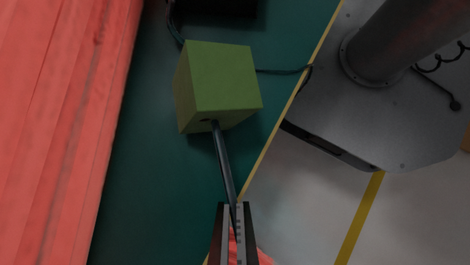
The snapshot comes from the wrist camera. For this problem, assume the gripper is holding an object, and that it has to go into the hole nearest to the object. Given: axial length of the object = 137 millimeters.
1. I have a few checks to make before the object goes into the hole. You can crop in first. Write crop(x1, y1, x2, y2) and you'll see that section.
crop(150, 60, 250, 160)
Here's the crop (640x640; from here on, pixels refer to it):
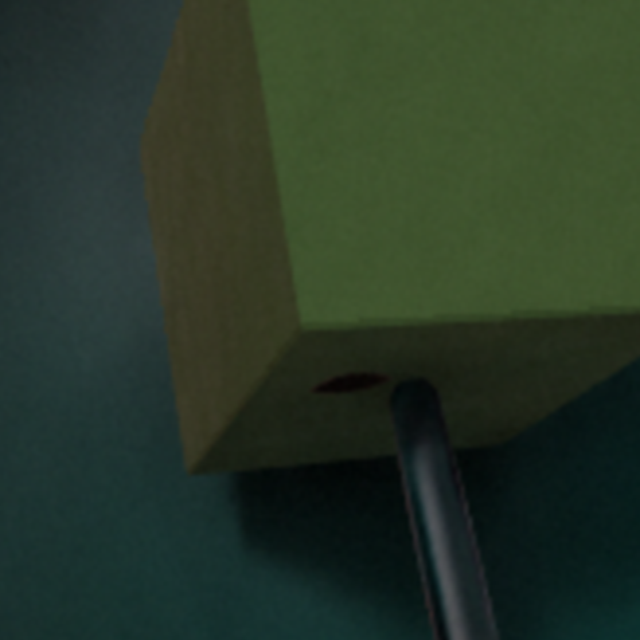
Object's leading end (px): (411, 383)
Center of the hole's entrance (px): (350, 384)
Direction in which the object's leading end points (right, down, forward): [-0.23, -0.95, 0.23]
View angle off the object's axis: 72°
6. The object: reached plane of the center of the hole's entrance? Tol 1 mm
Yes
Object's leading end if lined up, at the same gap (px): (351, 389)
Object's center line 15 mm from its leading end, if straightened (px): (435, 521)
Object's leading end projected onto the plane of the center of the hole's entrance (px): (410, 378)
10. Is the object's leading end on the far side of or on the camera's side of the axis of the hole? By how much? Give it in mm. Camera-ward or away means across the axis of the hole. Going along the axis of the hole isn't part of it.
2 mm to the far side
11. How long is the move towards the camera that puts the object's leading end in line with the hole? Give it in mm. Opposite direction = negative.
2
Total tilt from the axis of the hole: 5°
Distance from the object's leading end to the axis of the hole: 7 mm
